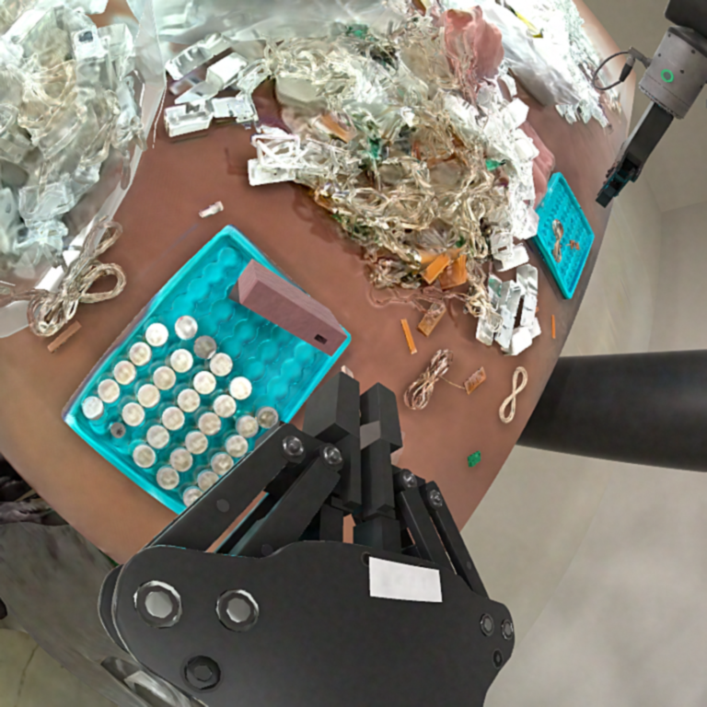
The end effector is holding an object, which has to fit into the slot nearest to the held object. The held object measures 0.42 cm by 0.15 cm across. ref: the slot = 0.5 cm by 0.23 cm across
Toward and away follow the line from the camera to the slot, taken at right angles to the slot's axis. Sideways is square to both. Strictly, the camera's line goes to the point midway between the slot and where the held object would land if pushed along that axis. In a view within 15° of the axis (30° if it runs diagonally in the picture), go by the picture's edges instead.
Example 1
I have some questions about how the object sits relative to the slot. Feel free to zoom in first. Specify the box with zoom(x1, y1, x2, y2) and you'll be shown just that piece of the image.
zoom(280, 310, 380, 410)
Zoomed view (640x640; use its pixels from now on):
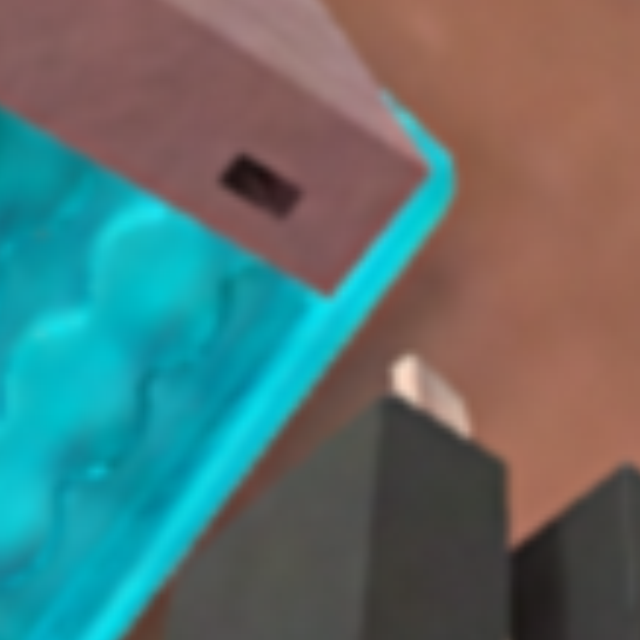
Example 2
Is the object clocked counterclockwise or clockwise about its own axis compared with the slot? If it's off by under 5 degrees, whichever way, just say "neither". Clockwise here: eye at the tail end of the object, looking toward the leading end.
Clockwise
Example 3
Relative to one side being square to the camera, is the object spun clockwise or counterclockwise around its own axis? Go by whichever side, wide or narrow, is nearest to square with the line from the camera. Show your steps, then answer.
Across its leading end, its midline runs from (416, 392) to (438, 375)
Square to the camera, that would run from (412, 386) to (442, 381)
So it's rolled about 31° counterclockwise
So: Counterclockwise
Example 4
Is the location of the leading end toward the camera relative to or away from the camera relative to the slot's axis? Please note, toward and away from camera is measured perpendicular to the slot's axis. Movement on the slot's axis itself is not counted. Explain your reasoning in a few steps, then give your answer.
Leading end at (427, 384), slot at (261, 187)
Gap along the axis ≈ 20.0 mm
Pushed straight in, it lands at (323, 199)
Its miss has a component of 41.0 px away from the camera
Scale that way ≈ 14.95 px/mm
Offset = 41.0 / 14.95 = 2.7 mm
So: Away
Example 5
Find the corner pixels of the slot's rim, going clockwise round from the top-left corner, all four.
(240, 151), (306, 191), (282, 222), (216, 182)
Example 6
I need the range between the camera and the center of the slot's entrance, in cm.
12.9 cm
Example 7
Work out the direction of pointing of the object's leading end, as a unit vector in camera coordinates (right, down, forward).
[-0.12, -0.53, 0.84]
